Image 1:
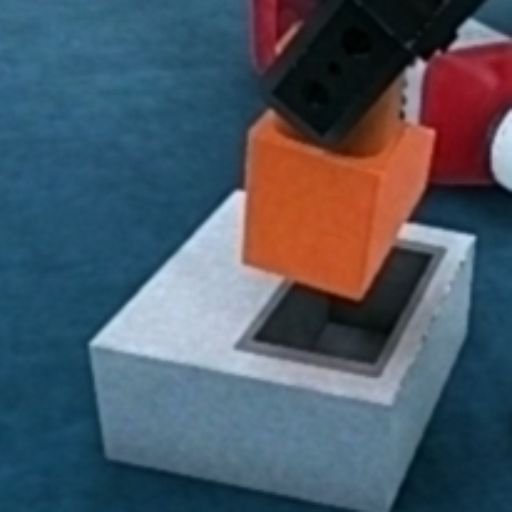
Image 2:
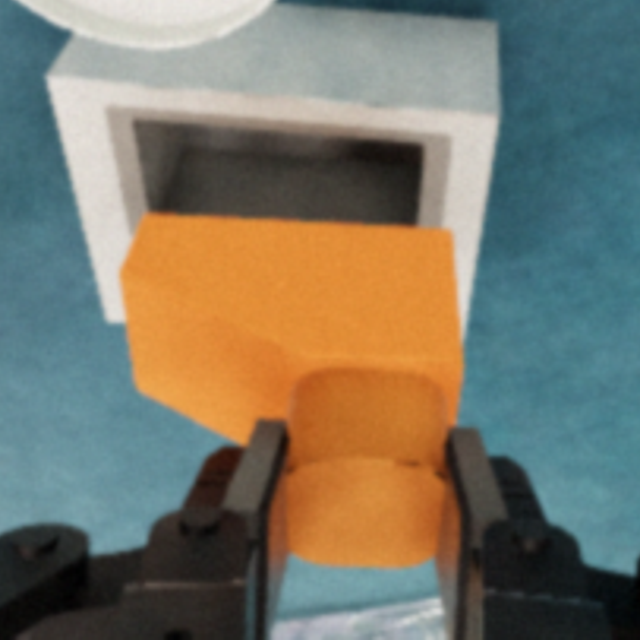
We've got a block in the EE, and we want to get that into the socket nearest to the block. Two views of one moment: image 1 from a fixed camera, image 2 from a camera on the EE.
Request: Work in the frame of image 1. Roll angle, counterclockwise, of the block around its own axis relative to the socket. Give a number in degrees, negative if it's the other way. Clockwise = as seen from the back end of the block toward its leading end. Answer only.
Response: 0
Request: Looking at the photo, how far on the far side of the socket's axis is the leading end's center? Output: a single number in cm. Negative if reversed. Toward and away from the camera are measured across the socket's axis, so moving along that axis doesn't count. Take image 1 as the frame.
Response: -0.8
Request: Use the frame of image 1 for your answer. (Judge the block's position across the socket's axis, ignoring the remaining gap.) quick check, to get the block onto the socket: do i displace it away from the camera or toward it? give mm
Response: away from the camera, 8 mm
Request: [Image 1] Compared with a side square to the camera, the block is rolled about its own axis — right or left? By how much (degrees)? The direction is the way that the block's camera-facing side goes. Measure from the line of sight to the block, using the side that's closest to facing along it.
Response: Left, 15°
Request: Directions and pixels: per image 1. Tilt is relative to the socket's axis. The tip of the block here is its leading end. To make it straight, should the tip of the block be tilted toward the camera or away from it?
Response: The tip should be tilted 6° toward the camera.
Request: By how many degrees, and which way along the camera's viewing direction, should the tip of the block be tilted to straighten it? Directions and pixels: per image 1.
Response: 6° toward the camera
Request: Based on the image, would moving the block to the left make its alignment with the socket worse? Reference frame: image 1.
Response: Yes
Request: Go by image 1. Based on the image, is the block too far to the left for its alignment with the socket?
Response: Yes
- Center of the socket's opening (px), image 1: x=350, y=293
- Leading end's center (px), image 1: x=340, y=222
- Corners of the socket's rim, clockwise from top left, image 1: x=329, y=233, x=435, y=254, x=374, y=365, x=250, y=340
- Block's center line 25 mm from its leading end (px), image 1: x=350, y=142
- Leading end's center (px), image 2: x=298, y=280
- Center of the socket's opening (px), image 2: x=280, y=189
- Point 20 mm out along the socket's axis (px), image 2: x=264, y=249
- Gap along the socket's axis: 2.8 cm
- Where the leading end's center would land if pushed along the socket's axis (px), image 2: x=316, y=194
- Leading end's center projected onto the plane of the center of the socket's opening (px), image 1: x=339, y=307
